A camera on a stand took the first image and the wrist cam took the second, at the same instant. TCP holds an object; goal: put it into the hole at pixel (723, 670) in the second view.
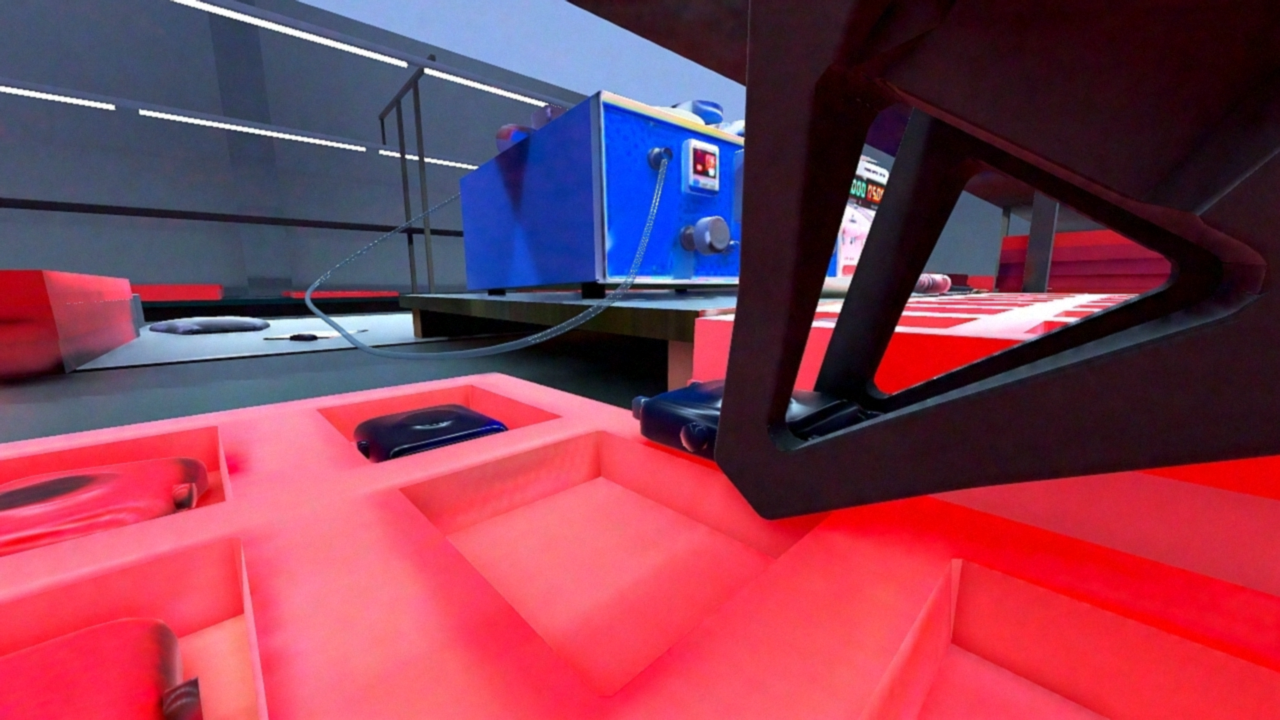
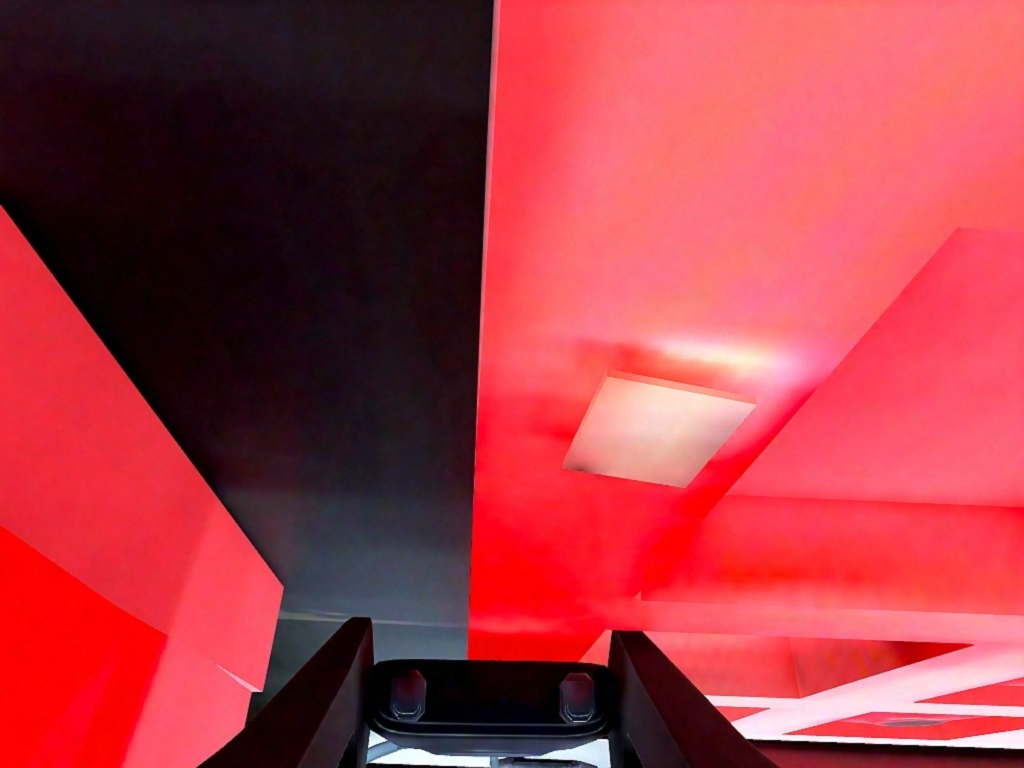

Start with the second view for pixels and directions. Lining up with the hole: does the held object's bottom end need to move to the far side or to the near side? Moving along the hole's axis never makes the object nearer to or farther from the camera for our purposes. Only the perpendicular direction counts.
Far side
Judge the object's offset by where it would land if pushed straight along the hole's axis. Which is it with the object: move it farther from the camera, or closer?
Move it farther from the camera, 11 mm.
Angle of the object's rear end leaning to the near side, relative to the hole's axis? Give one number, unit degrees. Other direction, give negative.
-1
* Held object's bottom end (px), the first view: [747, 437]
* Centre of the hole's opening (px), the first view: [601, 500]
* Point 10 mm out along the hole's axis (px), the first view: [600, 445]
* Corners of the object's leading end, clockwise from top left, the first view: [628, 436], [718, 405], [874, 438], [795, 492]
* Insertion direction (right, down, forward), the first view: [0.01, 0.99, 0.17]
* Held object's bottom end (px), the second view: [489, 678]
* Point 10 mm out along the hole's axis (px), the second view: [730, 738]
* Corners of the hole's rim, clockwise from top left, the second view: [602, 626], [980, 641], [800, 699], [555, 689]
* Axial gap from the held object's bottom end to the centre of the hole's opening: 3 mm
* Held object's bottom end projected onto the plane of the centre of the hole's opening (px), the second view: [490, 656]
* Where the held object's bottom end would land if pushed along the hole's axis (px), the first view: [746, 451]
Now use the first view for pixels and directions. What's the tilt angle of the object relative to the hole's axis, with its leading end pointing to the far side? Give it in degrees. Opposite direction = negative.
0
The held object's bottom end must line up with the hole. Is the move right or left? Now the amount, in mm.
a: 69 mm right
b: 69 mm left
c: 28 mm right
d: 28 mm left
d
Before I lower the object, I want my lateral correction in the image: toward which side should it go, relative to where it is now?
The left.
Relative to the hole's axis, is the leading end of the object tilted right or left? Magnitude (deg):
2° right
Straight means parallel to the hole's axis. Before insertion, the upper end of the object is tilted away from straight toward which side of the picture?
Left
